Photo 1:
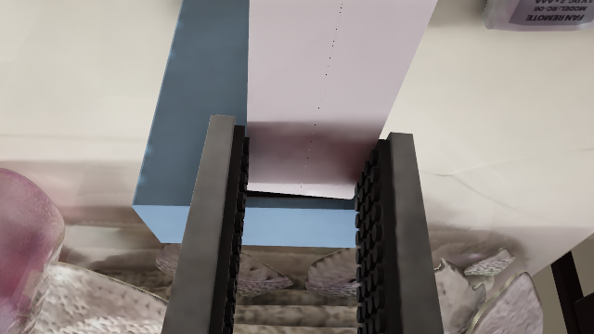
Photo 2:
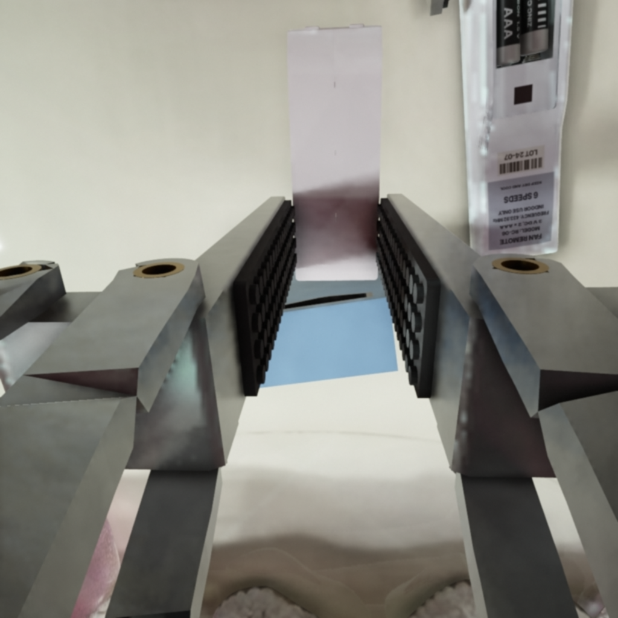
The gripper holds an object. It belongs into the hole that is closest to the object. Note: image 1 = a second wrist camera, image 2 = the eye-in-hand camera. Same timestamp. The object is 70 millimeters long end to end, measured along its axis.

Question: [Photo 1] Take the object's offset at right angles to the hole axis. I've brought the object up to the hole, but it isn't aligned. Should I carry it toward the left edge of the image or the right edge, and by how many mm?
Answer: The left edge, 4.5 mm

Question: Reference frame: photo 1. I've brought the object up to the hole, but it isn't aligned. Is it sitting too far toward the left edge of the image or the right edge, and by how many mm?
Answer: The right edge, 4.5 mm

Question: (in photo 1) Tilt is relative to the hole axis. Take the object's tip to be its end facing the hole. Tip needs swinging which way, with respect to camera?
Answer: Away from the camera.

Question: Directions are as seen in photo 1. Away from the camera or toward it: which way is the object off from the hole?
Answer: toward

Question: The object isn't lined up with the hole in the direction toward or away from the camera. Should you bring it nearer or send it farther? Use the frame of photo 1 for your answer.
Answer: Farther

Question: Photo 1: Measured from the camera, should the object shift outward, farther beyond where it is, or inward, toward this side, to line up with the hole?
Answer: Outward

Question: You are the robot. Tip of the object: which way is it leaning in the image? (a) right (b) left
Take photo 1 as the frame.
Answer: b

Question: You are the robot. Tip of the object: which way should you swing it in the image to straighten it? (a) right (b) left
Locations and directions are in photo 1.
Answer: a

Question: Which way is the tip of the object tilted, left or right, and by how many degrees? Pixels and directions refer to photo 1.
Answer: Left, 9 degrees
